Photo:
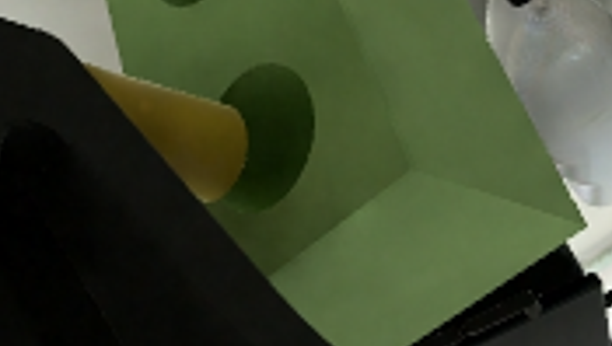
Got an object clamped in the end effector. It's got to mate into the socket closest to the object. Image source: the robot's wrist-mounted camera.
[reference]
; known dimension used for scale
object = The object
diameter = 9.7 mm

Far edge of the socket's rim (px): (209,122)
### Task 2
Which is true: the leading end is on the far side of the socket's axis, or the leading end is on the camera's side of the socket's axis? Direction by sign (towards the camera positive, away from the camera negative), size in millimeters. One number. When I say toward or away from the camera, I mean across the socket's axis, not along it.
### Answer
-1.6
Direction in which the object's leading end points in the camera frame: [0.73, 0.32, 0.60]
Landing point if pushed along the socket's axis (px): (239,159)
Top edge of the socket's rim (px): (278,63)
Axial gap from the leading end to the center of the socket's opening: 2.8 mm
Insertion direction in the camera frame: [0.67, 0.34, 0.66]
